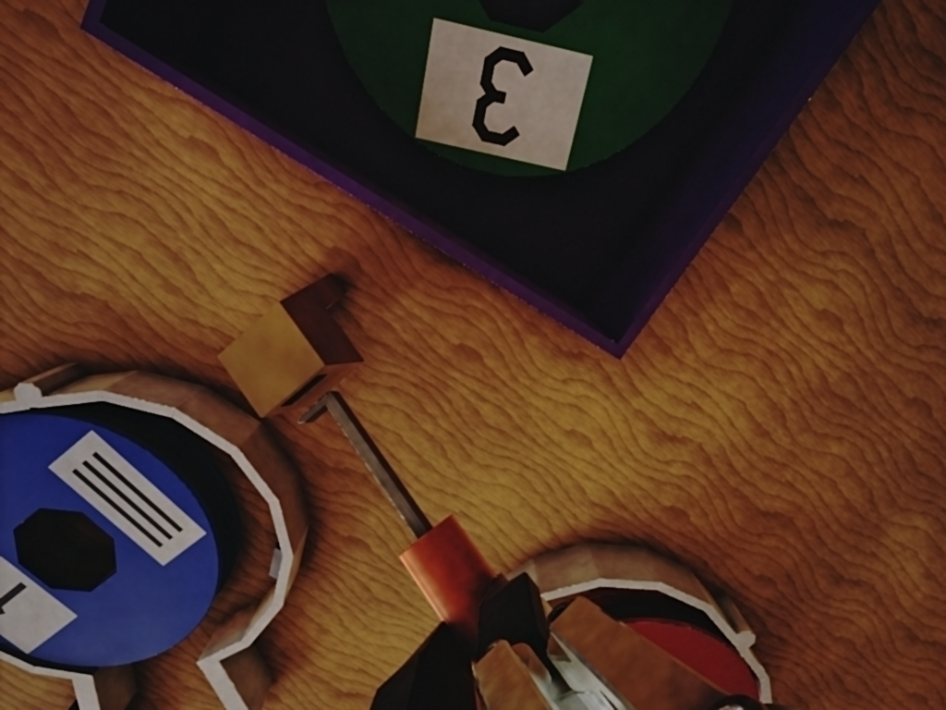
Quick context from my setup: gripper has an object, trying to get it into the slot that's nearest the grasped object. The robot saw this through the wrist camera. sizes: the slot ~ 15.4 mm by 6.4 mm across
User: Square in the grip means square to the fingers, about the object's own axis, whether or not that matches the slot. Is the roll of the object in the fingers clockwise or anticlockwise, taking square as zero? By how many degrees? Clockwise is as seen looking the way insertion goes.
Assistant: Anticlockwise, 6°
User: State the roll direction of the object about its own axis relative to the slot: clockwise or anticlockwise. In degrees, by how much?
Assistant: Clockwise, 3°
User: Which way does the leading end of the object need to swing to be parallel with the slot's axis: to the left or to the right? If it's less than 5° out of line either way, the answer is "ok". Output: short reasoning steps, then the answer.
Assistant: Leading end at x=317, y=405
50 mm back along its center line: x=412, y=545
If it were straight, that would be at x=415, y=540
The difference has a component of 4.5 px to the left
At about 3.65 px/mm, that's 4.5 / 3.65 = 1.2 mm
Its tail end leans asin(1.2 / 50) = 1° that way, so its leading end points to the right
Answer: ok
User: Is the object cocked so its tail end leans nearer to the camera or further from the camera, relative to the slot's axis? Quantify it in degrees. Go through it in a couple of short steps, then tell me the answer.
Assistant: If it were straight, the object would be seen about 79° from end-on
It's seen about 71° from end-on
Its tail end leans 79 - 71 = 8° nearer to the camera, so its leading end points further from the camera
Answer: Nearer, 8°
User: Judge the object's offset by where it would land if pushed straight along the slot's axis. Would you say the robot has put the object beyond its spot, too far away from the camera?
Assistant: Yes
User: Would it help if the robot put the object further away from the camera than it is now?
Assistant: No
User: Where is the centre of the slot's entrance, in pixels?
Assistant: x=304, y=390
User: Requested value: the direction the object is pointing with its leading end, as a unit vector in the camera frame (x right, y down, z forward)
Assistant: [-0.61, -0.76, 0.23]
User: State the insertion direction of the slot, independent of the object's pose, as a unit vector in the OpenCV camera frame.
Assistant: [-0.60, -0.79, 0.09]
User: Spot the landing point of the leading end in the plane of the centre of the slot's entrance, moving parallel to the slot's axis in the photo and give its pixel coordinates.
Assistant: x=307, y=390
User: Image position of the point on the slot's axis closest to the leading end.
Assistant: x=314, y=404
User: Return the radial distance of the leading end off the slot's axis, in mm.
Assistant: 2.8 mm
